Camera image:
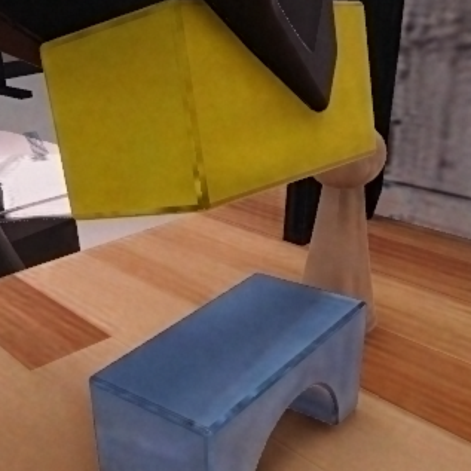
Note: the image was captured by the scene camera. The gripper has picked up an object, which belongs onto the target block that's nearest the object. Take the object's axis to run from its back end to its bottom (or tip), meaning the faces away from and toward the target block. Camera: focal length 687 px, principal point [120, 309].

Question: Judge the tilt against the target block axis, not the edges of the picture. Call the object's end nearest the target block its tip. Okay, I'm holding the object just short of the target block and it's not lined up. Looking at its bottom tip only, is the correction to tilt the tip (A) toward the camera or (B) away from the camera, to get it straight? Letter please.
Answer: B
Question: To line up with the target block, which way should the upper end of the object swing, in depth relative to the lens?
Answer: Toward the lens
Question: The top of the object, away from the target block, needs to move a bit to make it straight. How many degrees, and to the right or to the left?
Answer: 8° to the right
